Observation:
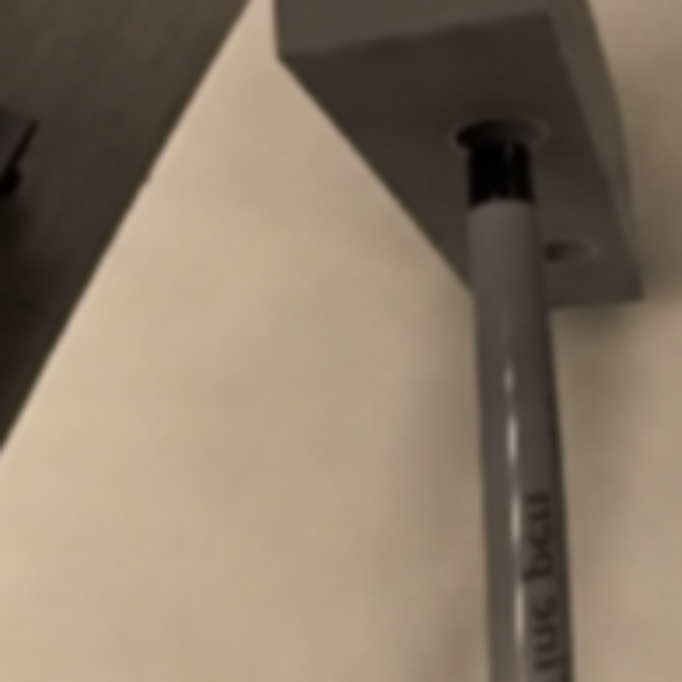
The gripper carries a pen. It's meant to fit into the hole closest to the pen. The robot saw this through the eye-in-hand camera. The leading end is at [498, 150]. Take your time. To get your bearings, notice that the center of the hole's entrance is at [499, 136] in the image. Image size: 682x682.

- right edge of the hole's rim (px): [544, 132]
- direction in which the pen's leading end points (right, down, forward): [-0.03, -1.00, 0.03]
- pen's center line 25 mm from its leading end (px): [512, 321]
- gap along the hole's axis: 3.2 mm
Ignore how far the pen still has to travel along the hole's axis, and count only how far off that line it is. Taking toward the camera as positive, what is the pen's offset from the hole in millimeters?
2.3 mm
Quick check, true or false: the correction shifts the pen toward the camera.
False
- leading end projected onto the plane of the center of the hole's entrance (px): [496, 129]
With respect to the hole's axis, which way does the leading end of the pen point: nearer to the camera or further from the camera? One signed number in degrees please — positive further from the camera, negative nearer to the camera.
0.3
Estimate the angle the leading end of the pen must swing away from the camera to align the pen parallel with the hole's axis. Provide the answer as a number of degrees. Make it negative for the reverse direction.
-0.3
